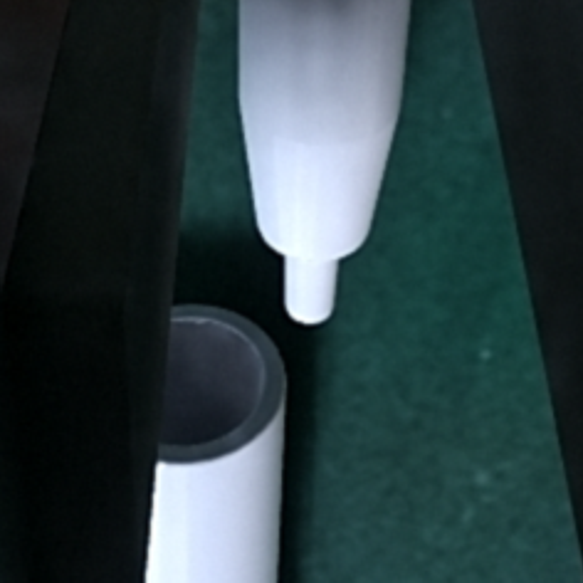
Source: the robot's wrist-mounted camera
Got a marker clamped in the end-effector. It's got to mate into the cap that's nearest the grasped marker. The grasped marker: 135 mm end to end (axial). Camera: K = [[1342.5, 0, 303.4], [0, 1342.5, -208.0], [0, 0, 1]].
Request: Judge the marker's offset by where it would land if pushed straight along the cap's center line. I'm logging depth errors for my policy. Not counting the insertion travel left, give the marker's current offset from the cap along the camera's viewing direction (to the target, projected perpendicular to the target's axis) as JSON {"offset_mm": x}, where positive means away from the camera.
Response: {"offset_mm": -6}

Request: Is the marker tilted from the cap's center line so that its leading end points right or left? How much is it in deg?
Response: left, 0.7°

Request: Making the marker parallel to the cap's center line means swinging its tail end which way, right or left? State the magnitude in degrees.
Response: left, 0.7°

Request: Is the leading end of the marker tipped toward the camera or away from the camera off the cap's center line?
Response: toward

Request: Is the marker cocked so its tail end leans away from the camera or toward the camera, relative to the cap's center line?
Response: away

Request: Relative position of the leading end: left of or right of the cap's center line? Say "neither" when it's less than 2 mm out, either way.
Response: right

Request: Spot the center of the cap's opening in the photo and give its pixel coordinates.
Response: (187, 378)

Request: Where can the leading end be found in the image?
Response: (308, 317)

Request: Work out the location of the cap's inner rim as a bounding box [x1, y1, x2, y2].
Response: [111, 320, 261, 443]

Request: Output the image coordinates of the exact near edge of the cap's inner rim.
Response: (183, 444)

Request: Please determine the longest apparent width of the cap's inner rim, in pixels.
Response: 151 px

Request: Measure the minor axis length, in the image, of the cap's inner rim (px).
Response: 123 px

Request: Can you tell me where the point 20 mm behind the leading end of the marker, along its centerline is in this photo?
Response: (321, 66)

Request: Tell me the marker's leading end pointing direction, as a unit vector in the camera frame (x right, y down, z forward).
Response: [-0.04, 0.92, 0.39]

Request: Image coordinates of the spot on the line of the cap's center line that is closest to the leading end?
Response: (185, 250)

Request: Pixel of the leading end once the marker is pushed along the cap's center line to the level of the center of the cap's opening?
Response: (303, 449)
